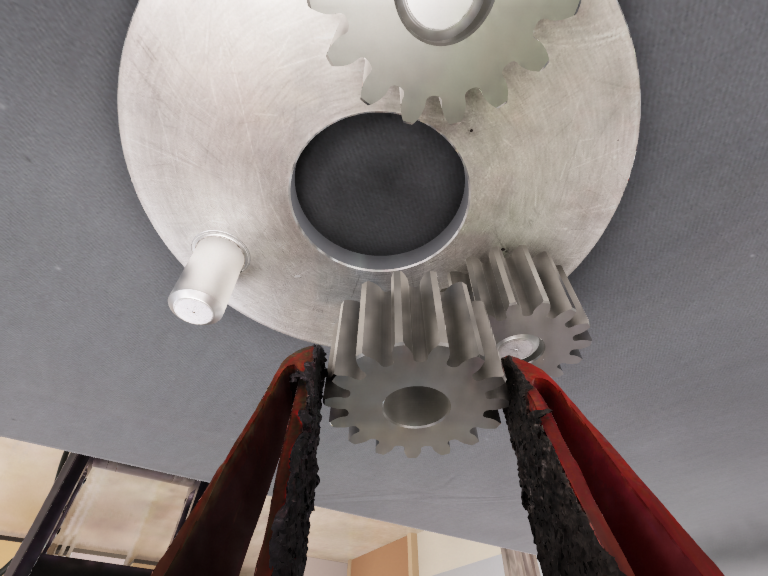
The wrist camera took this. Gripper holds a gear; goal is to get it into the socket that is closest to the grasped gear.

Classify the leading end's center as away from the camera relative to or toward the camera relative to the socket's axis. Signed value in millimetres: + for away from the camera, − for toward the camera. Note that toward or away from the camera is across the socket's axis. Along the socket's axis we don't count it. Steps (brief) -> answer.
Leading end at (411, 331), socket at (379, 203)
Gap along the axis ≈ 27.5 mm
Pushed straight in, it lands at (407, 267)
Its miss has a component of 64.3 px away from the camera
Scale that way ≈ 2.65 px/mm
Offset = 64.3 / 2.65 = 24.3 mm
=> 24.3
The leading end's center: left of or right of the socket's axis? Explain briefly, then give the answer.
Leading end at (411, 331), socket at (379, 203)
Gap along the axis ≈ 27.5 mm
Pushed straight in, it lands at (407, 267)
Its miss has a component of 25.9 px right
Scale that way ≈ 3.26 px/mm
Offset = 25.9 / 3.26 = 7.9 mm
=> right
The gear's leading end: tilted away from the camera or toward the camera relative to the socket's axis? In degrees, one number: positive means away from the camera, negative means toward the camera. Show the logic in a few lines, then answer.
If it were straight, the gear would be seen about 50° from end-on
It's seen about 44° from end-on
Its tail end leans 50 - 44 = 6° toward the camera, so its leading end points away from the camera
=> 6
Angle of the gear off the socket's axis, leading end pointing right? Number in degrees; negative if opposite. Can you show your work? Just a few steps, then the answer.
Leading end at (411, 331)
20 mm back along its center line: (415, 390)
If it were straight, that would be at (415, 395)
The difference has a component of 0.1 px left
At about 4.18 px/mm, that's 0.1 / 4.18 = 0.0 mm
Its tail end leans asin(0.0 / 20) = 0° that way
=> 0
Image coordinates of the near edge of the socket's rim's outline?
(374, 112)
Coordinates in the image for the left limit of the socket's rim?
(291, 206)
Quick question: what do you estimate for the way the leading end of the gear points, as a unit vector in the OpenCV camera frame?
[0.01, -0.61, 0.79]
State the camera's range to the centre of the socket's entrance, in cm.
11.8 cm
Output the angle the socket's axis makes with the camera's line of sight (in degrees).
31 degrees
